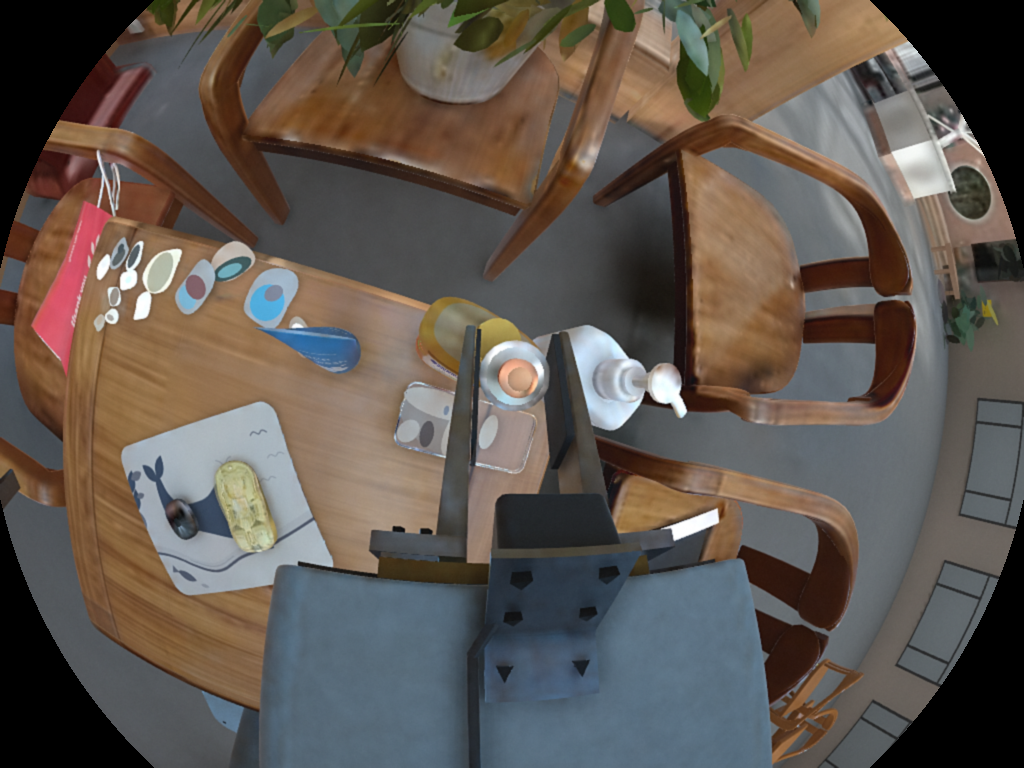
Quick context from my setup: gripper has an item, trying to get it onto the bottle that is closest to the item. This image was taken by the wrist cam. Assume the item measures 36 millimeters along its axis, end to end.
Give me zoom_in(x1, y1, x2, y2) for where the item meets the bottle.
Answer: zoom_in(400, 250, 610, 460)
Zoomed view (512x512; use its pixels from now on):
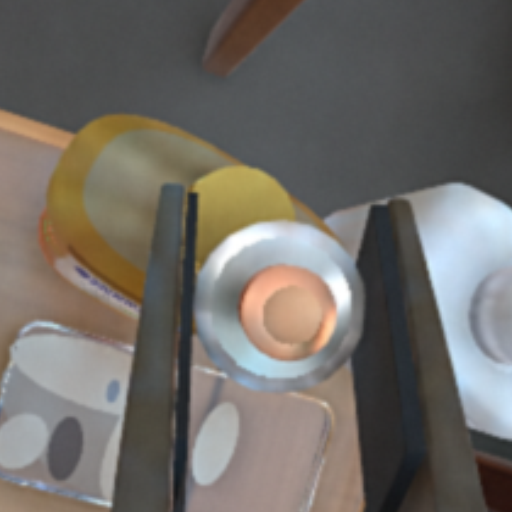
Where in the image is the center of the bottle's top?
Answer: [240, 223]
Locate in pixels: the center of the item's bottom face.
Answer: [272, 301]
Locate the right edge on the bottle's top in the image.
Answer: [296, 224]
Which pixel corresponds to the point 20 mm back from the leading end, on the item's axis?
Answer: [282, 308]
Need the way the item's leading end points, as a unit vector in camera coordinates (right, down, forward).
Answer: [-0.09, -0.09, 0.99]
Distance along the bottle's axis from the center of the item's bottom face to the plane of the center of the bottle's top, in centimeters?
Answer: Unclear from nearly end-on: roughly 0.40 to 2.40 cm. A look from the side would help.
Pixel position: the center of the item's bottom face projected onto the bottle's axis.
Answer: [259, 218]
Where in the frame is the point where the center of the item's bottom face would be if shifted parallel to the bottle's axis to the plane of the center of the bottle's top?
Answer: [252, 300]
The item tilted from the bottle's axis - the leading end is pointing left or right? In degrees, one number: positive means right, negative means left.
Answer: 11
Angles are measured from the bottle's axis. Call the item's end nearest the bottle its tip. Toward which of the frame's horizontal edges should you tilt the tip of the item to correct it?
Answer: Toward the bottom edge
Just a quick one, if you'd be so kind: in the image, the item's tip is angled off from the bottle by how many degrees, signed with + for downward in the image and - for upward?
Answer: -2°
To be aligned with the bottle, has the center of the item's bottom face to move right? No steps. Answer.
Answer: no
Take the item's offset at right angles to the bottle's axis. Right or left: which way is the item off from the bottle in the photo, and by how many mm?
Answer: Right, 2.6 mm
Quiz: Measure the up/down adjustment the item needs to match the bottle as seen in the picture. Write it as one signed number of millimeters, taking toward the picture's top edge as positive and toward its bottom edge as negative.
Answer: +16.3 mm
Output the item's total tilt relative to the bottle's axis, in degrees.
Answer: 11
